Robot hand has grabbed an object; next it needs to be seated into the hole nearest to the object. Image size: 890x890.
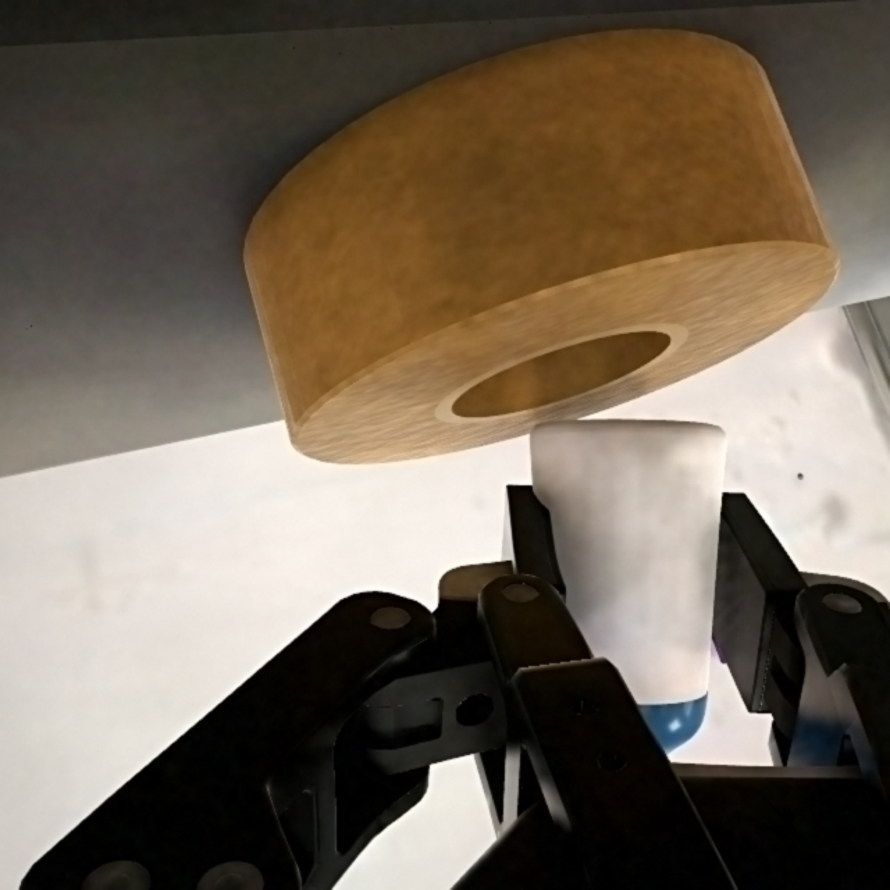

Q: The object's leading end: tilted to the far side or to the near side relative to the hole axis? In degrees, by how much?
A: 5.0° to the near side

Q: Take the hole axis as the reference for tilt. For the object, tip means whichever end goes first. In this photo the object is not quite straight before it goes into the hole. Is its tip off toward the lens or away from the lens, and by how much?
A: Toward the lens, 5.0°

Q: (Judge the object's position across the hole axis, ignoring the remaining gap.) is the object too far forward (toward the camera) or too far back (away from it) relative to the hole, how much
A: too far back, 23.6 mm

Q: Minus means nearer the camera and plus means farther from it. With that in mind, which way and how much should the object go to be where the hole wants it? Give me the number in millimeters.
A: -23.6 mm

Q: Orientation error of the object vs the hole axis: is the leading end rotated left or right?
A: Right

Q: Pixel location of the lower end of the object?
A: (626, 424)

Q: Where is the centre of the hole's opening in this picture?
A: (560, 378)

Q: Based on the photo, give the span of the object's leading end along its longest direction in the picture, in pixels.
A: 194

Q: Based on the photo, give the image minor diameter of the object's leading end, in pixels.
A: 12

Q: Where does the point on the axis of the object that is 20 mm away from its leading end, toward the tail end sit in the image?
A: (624, 536)

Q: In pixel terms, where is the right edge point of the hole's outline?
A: (670, 340)

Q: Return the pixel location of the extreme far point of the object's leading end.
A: (628, 430)

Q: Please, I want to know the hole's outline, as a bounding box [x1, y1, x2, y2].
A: [451, 331, 670, 417]

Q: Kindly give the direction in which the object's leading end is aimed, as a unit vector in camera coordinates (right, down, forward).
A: [0.02, -1.00, 0.04]

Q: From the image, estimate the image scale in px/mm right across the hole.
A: 6.4

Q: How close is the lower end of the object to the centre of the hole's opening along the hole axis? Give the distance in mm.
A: 6.8 mm

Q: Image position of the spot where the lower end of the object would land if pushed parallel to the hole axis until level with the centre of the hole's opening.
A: (614, 389)

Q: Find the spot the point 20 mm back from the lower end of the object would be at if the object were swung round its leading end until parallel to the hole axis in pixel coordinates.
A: (662, 531)

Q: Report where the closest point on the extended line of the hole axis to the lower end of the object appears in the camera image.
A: (573, 418)
